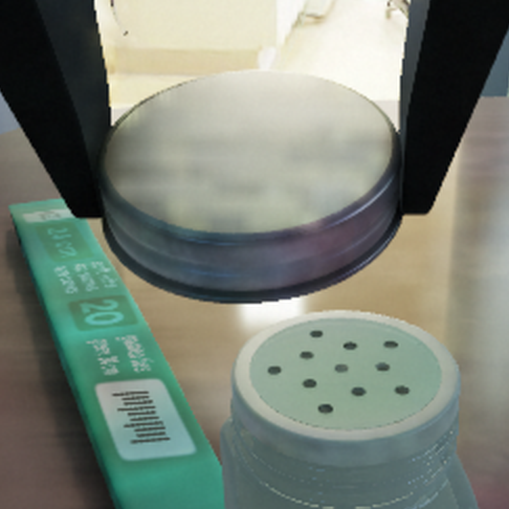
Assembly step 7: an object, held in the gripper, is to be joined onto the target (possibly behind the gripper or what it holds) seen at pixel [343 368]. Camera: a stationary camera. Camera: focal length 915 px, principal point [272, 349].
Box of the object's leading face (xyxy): [103, 122, 404, 307]
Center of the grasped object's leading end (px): [252, 204]
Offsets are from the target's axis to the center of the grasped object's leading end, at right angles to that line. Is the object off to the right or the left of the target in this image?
The left
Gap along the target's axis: 32 mm
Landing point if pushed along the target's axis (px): [259, 378]
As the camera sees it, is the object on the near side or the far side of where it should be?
the near side
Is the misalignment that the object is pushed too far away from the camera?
No
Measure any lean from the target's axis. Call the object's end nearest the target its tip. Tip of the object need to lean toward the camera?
Yes
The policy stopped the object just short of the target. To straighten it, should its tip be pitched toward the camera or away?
Its tip should be pitched toward the camera.
